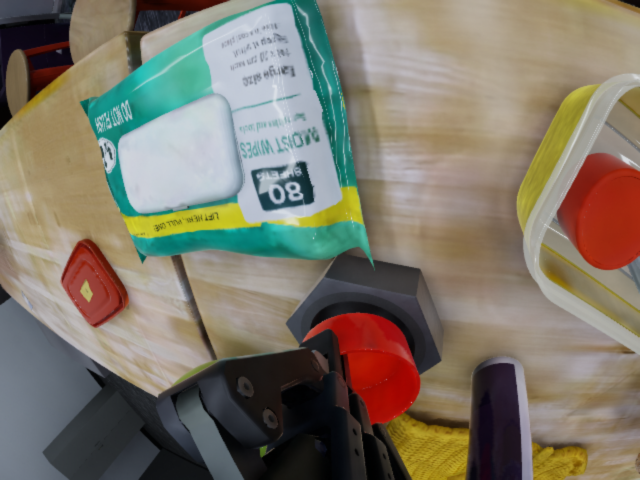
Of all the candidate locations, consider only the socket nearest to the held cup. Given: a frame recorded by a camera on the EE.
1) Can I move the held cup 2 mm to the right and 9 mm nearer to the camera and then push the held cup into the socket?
No. That move goes the wrong way. Swing the held cup's back end 18 degrees to the left and 9 degrees further from the camera, pivoting on its leading end. Move the held cup 2 mm to the right and 9 mm further from the camera. Then push it straight in.
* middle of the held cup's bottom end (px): (353, 354)
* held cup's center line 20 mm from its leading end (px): (355, 376)
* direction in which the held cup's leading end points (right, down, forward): [0.02, -0.38, 0.93]
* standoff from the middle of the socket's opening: 19 mm
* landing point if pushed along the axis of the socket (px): (360, 335)
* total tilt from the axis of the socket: 20 degrees
